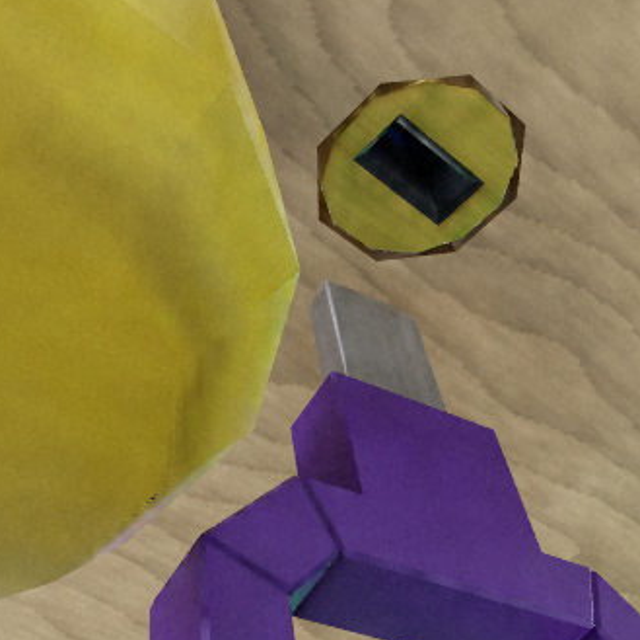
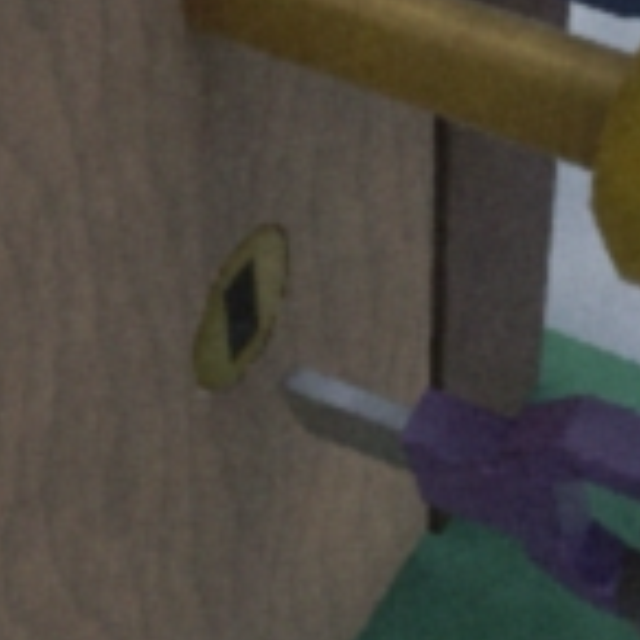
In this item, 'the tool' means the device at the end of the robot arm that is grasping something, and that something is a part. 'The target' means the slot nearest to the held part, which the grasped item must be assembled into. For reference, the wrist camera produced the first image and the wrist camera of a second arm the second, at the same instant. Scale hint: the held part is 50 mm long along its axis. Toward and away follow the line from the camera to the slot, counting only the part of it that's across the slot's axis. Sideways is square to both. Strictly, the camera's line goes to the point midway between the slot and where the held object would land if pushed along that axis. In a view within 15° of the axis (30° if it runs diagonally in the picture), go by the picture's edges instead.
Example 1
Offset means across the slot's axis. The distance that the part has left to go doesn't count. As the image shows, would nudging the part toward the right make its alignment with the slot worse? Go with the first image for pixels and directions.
No
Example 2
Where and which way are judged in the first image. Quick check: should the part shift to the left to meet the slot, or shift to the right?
It should shift to the right.
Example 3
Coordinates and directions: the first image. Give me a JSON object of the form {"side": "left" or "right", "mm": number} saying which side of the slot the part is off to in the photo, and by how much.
{"side": "left", "mm": 9.1}
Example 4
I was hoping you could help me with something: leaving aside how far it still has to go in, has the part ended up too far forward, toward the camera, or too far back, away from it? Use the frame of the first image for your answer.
back
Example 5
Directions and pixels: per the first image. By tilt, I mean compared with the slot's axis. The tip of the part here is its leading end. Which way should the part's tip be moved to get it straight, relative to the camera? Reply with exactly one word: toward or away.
toward
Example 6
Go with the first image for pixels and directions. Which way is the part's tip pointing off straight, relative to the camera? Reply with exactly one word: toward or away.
away
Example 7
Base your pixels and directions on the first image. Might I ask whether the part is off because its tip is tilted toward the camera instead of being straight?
No
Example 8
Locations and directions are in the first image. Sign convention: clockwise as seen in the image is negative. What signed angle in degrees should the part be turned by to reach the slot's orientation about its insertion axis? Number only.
-15
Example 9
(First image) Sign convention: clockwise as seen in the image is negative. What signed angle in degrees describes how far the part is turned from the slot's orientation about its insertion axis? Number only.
15
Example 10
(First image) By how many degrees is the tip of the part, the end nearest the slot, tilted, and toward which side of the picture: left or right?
2° to the right
